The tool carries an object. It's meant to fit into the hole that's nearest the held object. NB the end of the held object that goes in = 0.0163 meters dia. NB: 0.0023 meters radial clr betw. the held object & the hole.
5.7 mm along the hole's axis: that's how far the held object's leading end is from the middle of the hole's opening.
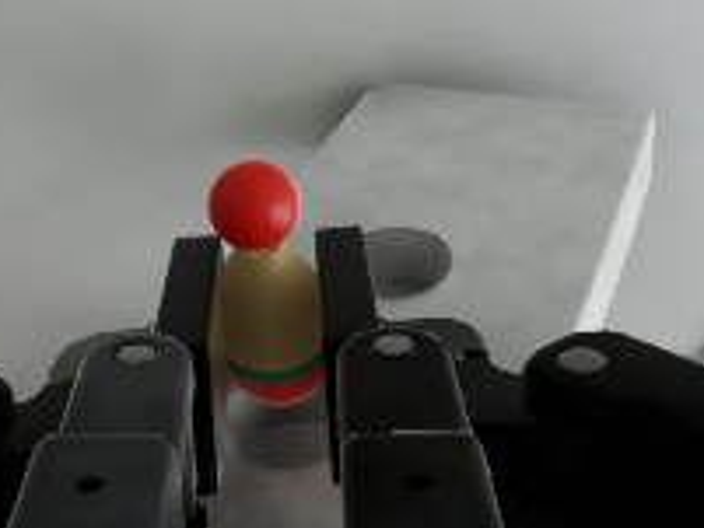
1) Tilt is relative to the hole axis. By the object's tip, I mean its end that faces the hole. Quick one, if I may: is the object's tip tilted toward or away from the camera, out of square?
Away
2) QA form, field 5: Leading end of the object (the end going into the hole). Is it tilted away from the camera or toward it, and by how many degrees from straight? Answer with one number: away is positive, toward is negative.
9°
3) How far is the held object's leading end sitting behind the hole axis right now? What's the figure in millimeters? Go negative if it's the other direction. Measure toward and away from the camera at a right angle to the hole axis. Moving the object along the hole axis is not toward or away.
+3.5
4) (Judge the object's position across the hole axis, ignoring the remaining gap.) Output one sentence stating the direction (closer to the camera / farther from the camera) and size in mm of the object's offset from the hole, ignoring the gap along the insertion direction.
The object is 3.5 mm farther from the camera.
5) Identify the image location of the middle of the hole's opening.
x=289, y=417
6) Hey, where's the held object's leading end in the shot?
x=281, y=375
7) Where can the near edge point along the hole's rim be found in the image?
x=297, y=468
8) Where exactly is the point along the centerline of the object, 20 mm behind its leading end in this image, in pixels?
x=266, y=285
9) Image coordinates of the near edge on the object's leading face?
x=287, y=409
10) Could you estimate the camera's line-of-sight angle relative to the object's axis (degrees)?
38
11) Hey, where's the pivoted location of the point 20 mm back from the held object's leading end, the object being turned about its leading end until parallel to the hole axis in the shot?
x=264, y=270
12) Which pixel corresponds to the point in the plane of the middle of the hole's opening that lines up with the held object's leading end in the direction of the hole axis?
x=286, y=402
